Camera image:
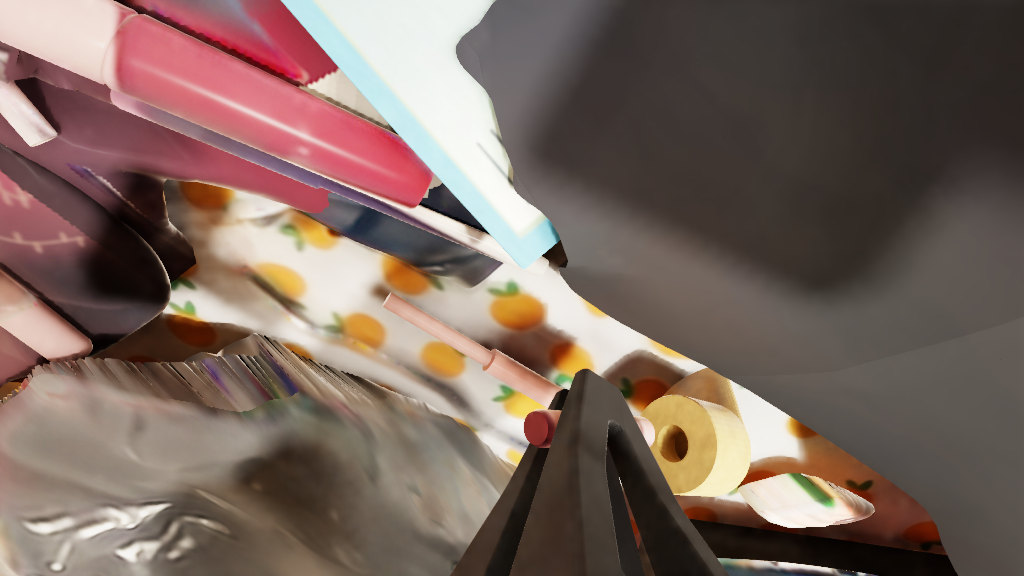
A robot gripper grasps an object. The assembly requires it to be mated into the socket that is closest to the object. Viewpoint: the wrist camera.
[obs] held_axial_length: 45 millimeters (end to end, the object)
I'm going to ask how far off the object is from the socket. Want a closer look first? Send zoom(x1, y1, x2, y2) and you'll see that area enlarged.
zoom(600, 390, 720, 510)
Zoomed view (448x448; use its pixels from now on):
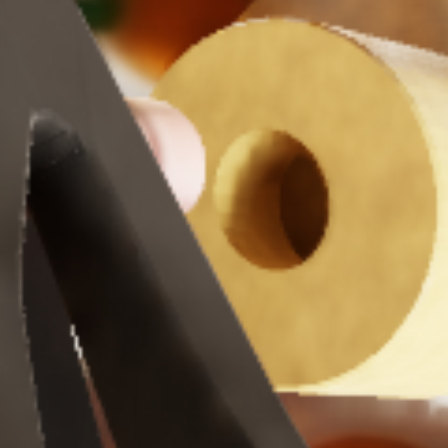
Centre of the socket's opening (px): (270, 198)
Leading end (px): (156, 159)
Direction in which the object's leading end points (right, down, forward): [0.70, 0.20, 0.69]
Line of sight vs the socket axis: 32°
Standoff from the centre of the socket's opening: 20.1 mm
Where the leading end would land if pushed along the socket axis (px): (298, 182)
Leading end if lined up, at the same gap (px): (128, 177)
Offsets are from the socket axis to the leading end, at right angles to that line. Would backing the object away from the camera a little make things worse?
No
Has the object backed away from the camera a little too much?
No
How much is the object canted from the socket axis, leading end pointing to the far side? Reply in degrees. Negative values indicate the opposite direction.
3
